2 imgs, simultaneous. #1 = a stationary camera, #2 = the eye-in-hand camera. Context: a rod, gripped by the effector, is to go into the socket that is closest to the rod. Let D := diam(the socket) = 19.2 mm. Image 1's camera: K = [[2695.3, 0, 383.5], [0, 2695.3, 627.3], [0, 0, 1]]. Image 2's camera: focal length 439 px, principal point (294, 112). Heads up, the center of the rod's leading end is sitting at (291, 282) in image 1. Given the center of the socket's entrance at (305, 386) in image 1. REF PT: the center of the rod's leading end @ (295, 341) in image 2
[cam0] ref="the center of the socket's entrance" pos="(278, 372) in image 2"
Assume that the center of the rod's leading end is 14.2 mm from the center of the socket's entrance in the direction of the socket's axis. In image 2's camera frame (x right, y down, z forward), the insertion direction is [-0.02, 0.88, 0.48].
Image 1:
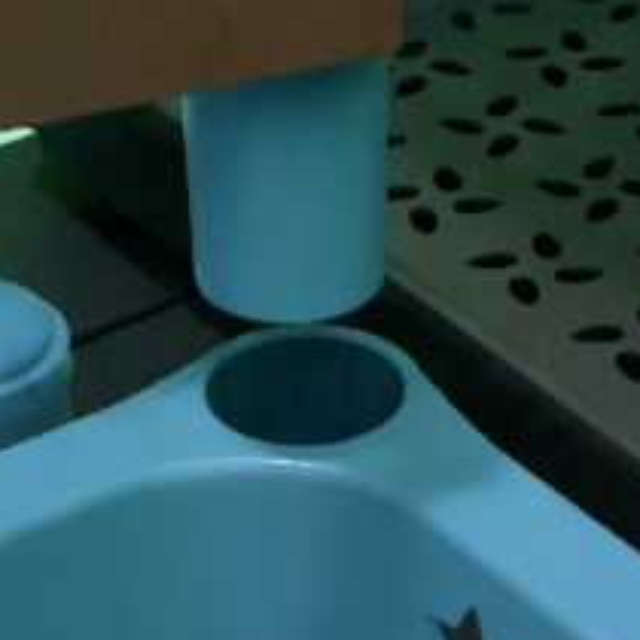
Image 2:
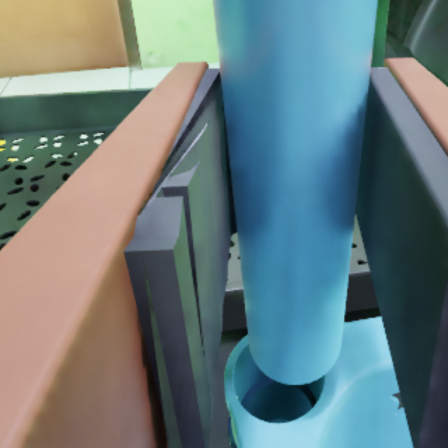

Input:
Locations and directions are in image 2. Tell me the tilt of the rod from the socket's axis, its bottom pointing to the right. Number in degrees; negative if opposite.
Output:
1
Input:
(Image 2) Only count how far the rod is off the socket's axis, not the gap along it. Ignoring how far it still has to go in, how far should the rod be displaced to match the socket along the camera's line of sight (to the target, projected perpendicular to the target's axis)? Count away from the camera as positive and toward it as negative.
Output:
+2.5 mm
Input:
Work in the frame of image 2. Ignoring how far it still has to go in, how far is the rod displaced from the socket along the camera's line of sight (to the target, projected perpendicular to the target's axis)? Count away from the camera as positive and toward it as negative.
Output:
-2.5 mm
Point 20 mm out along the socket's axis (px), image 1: (300, 205)
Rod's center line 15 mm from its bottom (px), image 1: (286, 135)
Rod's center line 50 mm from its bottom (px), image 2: (295, 113)
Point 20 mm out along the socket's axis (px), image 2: (278, 310)
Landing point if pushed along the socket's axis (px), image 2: (294, 384)
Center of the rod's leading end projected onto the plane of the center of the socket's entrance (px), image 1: (294, 409)
